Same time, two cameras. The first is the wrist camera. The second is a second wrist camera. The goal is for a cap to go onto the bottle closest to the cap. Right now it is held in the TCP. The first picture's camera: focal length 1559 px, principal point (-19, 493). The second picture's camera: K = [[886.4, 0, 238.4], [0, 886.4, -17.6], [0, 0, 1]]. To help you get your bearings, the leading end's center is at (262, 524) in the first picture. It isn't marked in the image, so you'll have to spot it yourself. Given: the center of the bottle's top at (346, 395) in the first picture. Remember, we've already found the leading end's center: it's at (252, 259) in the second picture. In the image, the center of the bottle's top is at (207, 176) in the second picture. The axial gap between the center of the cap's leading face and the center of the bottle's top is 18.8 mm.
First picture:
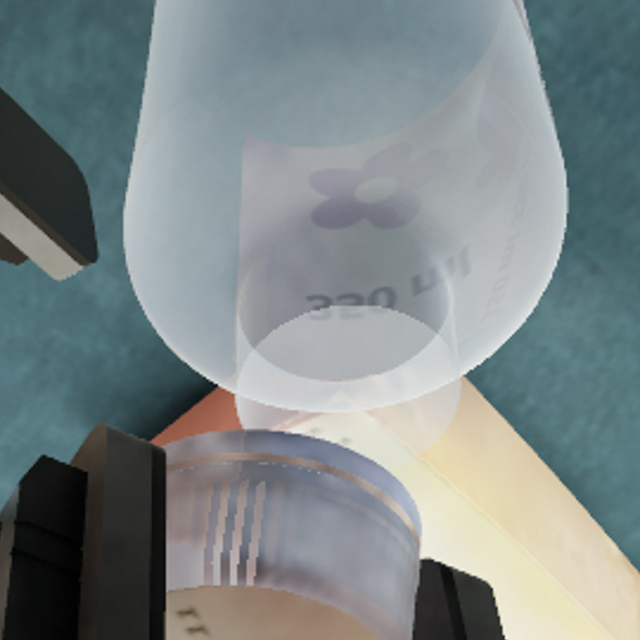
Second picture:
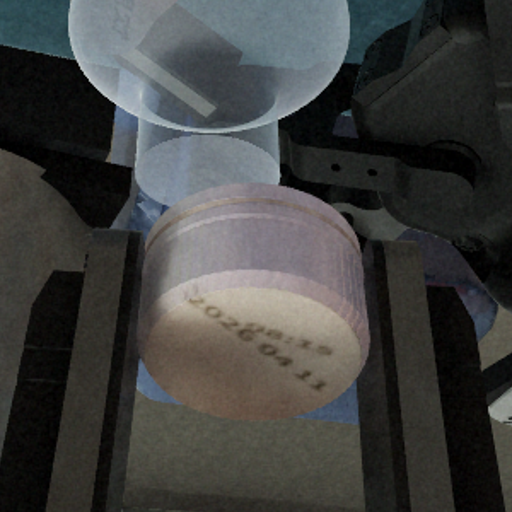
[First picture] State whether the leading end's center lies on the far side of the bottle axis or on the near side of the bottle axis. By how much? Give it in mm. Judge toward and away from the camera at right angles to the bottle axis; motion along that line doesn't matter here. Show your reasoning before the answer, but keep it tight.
The first picture: leading end at (262, 524), bottle at (346, 395)
The second picture: leading end at (252, 259), bottle at (207, 176)
Let g be the gap along the axis, d the offset away from the first picture's camera, and s the offset to the right in the first picture
s ≈ -10.0 mm
In the first picture it looks 12.8 mm out along the axis: 0.62 g + 0.78 d + 0.03 s = 12.8
In the second picture it looks 12.2 mm out along the axis: 0.85 g - 0.43 d + 0.3 s = 12.2
Solving: g = 18.8 mm, d = 1.8 mm
Final answer: far side, 1.8 mm

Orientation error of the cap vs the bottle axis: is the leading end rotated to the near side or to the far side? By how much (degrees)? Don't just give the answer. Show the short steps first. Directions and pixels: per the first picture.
Leading end at (262, 524)
10 mm back along its center line: (255, 603)
If it were straight, that would be at (264, 590)
The difference has a component of 13.9 px to the far side
At about 6.84 px/mm, that's 13.9 / 6.84 = 2.0 mm
Its tail end leans asin(2.0 / 10) = 12° that way, so its leading end points to the near side
Final answer: near side, 12 degrees

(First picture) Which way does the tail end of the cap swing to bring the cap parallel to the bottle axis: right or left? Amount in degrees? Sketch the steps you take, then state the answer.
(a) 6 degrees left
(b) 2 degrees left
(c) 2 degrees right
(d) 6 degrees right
Leading end at (262, 524)
10 mm back along its center line: (255, 603)
If it were straight, that would be at (264, 590)
The difference has a component of 10.1 px left
At about 9.85 px/mm, that's 10.1 / 9.85 = 1.0 mm
Its tail end leans asin(1.0 / 10) = 6° that way, so its leading end points right
Final answer: d

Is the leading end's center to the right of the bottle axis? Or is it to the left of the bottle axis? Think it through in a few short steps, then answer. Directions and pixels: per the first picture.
Leading end at (262, 524), bottle at (346, 395)
Gap along the axis ≈ 18.8 mm
Pushed straight on, it lands at (259, 414)
Its miss has a component of 88.8 px left
Scale that way ≈ 8.88 px/mm
Offset = 88.8 / 8.88 = 10.0 mm
Final answer: left
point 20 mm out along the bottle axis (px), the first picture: (358, 513)
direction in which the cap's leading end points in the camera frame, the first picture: [0.17, -0.80, 0.57]
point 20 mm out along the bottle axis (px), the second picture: (204, 287)
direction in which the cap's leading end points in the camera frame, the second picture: [0.02, -0.54, 0.84]
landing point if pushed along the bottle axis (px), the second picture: (251, 153)

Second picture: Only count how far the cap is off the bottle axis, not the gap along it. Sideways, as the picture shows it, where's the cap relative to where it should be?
Too far right

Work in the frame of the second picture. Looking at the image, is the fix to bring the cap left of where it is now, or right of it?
The fix is to bring it left.
